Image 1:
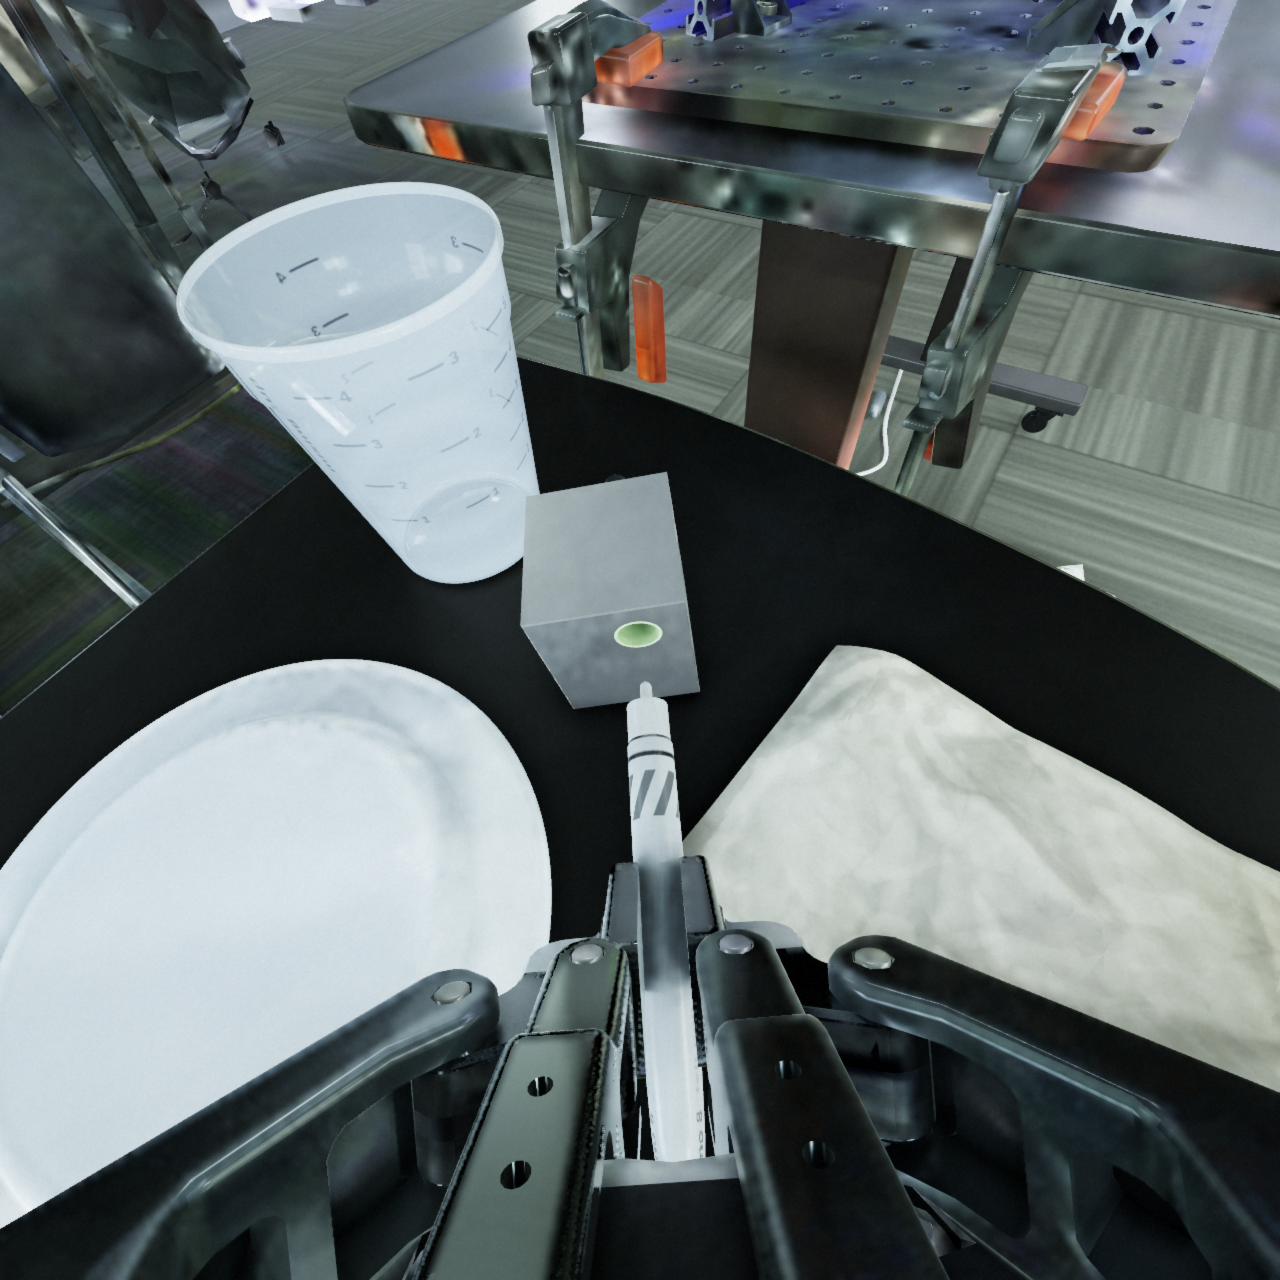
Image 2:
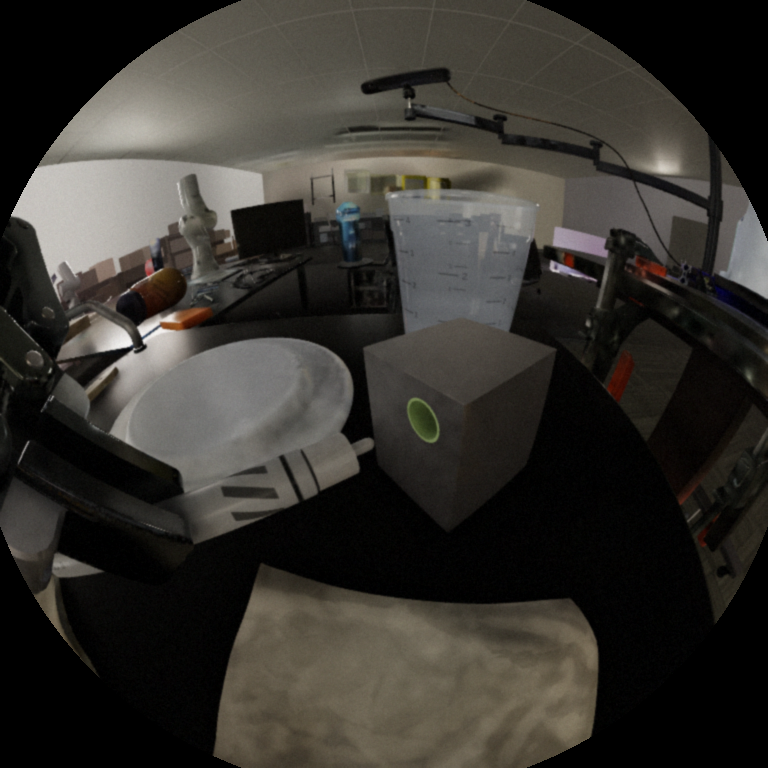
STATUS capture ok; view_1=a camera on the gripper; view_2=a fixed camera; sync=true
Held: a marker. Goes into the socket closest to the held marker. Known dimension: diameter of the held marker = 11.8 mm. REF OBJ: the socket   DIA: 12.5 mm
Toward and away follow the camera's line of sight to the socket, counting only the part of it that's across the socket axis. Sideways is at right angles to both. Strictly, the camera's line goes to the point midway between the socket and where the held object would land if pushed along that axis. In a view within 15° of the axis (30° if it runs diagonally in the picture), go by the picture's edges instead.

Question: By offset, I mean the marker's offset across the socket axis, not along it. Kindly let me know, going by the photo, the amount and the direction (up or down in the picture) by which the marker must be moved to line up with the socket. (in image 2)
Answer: Down, 1.0 mm
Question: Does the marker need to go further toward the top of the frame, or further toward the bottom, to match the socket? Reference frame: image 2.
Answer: Further toward the bottom
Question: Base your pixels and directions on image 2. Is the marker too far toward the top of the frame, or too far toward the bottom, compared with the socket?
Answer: Too far toward the top
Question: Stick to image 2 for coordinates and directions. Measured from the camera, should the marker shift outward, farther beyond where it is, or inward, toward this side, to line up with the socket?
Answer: Outward
